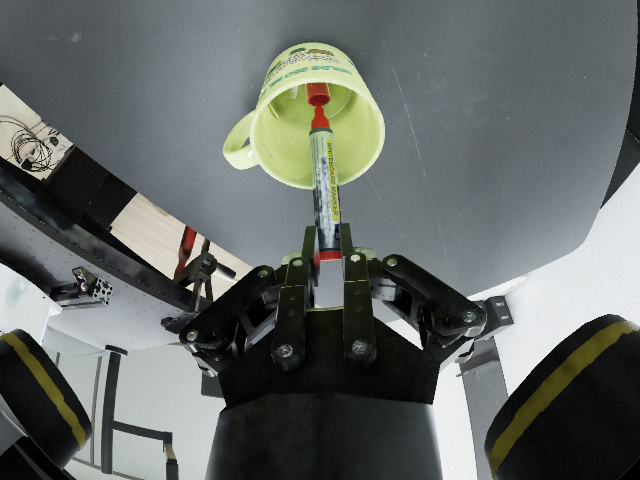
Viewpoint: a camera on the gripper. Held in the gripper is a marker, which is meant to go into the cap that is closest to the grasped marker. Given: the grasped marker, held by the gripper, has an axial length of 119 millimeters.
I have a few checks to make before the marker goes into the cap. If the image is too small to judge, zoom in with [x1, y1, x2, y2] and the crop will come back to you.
[260, 40, 360, 140]
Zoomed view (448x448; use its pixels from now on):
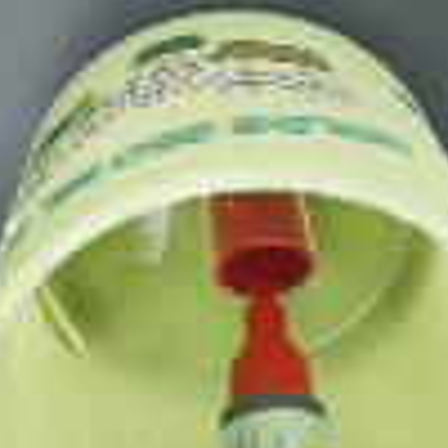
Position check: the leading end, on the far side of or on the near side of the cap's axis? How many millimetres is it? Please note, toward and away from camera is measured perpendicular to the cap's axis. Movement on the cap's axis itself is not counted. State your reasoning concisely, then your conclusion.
Leading end at (261, 282), cap at (264, 270)
Gap along the axis ≈ 1.6 mm
Pushed straight in, it lands at (260, 275)
Its miss has a component of 4.7 px to the far side
Scale that way ≈ 3.13 px/mm
Offset = 4.7 / 3.13 = 1.5 mm
So: Far side, 1.5 mm
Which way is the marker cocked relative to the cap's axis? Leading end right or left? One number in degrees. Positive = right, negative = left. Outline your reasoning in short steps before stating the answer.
Leading end at (261, 282)
20 mm back along its center line: (270, 379)
If it were straight, that would be at (277, 379)
The difference has a component of 6.9 px left
At about 6.05 px/mm, that's 6.9 / 6.05 = 1.1 mm
Its tail end leans asin(1.1 / 20) = 3° that way, so its leading end points right
So: 3
